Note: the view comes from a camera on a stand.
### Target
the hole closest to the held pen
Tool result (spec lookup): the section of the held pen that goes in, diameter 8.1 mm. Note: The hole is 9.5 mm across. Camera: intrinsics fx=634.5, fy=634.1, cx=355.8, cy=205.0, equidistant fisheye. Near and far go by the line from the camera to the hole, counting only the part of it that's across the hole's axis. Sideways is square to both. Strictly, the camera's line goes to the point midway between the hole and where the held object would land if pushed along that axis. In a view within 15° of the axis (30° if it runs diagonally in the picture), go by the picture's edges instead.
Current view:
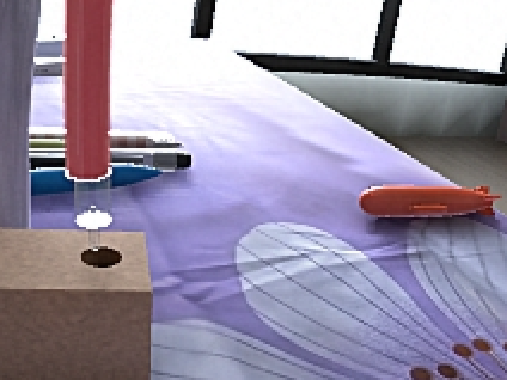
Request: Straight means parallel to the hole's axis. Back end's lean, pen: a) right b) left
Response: b

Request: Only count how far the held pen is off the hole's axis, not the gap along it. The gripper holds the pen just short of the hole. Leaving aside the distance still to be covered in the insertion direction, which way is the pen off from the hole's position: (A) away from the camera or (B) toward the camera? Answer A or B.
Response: A

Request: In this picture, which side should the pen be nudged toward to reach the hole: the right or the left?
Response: It should be nudged toward the right.
